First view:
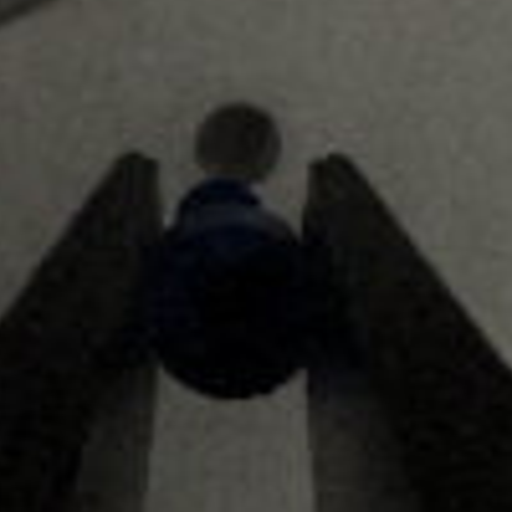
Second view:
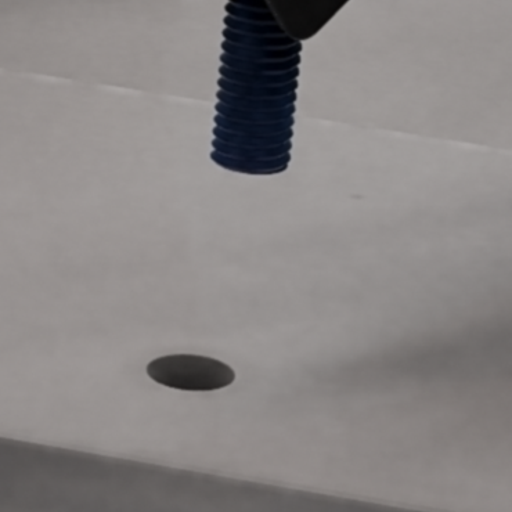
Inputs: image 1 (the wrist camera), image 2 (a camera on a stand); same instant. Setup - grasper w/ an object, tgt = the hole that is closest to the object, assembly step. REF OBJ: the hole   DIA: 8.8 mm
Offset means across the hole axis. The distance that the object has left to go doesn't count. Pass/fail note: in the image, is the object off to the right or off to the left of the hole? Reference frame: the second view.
Off to the right

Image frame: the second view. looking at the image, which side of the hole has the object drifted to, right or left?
right

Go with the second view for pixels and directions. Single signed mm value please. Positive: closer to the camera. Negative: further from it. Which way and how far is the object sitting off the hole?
-1

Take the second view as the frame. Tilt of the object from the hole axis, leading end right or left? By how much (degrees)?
1° left

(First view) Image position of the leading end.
(219, 221)

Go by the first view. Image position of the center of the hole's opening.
(237, 146)

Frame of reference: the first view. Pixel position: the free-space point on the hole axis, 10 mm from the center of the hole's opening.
(242, 162)

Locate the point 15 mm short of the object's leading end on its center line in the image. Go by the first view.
(225, 262)

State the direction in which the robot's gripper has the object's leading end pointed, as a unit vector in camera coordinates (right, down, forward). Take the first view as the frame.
[-0.02, -0.13, 0.99]

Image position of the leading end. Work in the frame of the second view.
(249, 162)

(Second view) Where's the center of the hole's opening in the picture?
(190, 371)

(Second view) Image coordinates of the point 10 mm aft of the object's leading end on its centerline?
(259, 68)

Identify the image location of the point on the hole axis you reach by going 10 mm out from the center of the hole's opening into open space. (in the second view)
(198, 282)

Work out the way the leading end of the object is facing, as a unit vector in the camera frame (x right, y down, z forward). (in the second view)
[-0.10, 0.91, 0.41]

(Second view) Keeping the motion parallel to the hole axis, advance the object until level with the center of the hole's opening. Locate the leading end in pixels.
(231, 371)

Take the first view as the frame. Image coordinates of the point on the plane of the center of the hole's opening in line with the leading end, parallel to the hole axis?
(211, 176)
